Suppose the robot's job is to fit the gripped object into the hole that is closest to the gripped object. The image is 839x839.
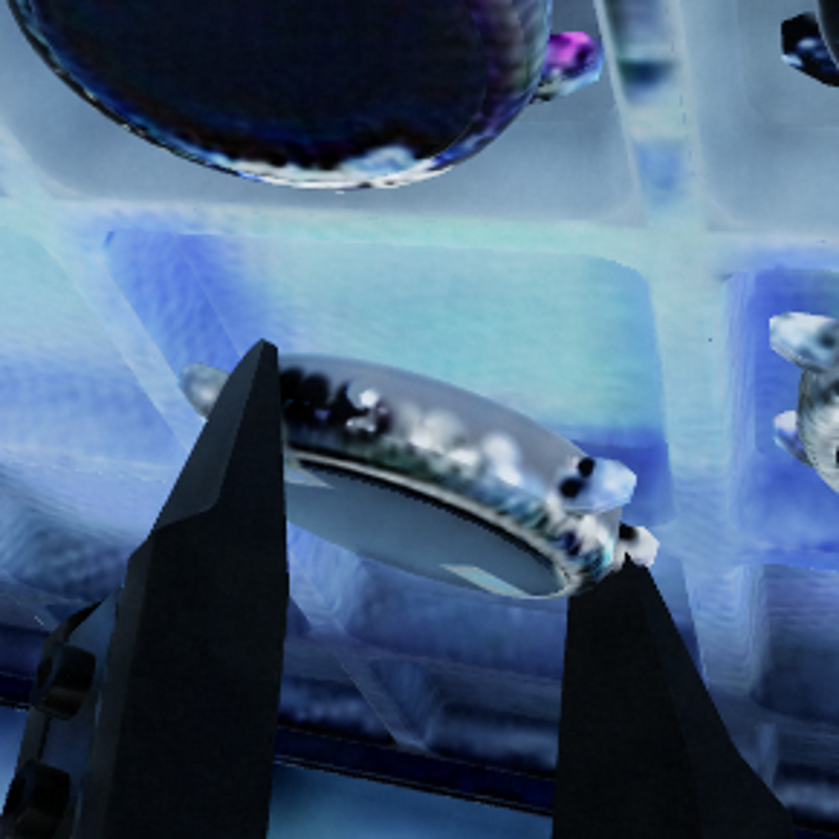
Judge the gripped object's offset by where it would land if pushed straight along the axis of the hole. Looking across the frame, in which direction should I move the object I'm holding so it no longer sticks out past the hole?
To the left.
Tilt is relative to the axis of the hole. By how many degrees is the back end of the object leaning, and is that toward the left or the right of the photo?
6°, toward the left.
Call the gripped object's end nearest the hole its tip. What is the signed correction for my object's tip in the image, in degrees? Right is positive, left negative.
-6°
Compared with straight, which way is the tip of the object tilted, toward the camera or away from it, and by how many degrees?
Toward the camera, 8°
